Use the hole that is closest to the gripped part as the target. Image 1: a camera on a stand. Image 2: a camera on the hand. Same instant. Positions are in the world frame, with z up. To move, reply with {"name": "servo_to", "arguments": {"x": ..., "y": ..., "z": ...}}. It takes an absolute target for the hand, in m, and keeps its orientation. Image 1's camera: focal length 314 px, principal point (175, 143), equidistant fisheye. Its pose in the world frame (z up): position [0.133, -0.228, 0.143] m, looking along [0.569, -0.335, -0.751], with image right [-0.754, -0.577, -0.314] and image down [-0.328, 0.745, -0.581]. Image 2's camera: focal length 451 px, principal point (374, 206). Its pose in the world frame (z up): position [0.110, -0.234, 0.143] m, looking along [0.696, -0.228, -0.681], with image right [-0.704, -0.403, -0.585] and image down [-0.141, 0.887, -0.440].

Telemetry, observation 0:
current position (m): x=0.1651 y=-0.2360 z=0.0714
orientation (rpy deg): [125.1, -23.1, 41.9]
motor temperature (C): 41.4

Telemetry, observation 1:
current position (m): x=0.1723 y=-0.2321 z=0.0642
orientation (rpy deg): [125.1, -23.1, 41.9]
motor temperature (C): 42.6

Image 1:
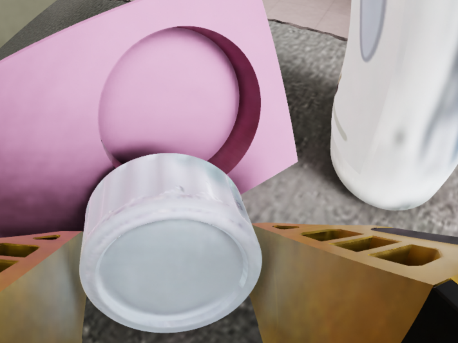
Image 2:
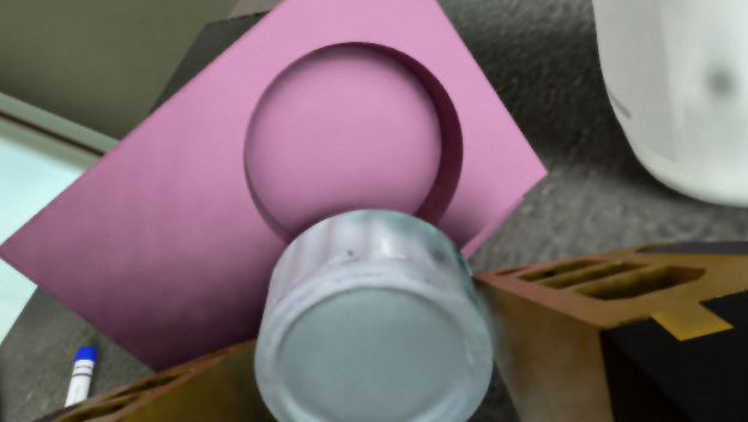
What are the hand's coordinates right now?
x=0.1723 y=-0.2321 z=0.0642
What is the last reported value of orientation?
[125.1, -23.1, 41.9]
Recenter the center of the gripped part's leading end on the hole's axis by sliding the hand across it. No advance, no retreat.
{"name": "servo_to", "arguments": {"x": 0.1711, "y": -0.2564, "z": 0.0835}}
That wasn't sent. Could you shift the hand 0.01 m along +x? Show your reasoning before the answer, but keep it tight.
Now at x=0.1723 y=-0.2321 z=0.0642
Move by x=0.0100 y=0.0000 z=0.0000
x: 0.1723 + 0.0100 = 0.1823
y: -0.2321 + 0.0000 = -0.2321
z: 0.0642 + 0.0000 = 0.0642
Answer: {"name": "servo_to", "arguments": {"x": 0.1823, "y": -0.2321, "z": 0.0642}}
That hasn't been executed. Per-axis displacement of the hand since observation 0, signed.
x=0.0072 y=0.0039 z=-0.0072
